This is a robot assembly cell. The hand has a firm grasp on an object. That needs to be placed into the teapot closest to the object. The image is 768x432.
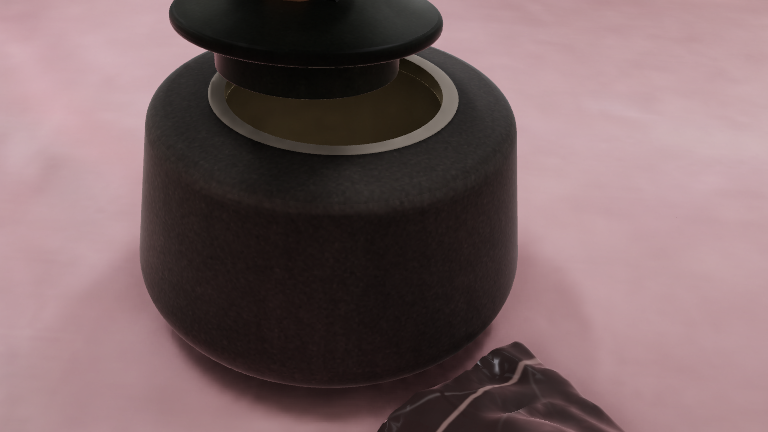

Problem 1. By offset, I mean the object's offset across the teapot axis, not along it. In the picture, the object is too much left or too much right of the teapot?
Too much left
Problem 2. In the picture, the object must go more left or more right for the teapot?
More right
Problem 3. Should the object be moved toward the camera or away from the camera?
toward the camera
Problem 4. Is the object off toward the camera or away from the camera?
away from the camera
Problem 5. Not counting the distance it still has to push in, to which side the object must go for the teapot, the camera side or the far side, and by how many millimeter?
To the camera side, 2 mm.
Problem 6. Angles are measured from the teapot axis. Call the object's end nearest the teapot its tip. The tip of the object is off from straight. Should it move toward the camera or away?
away
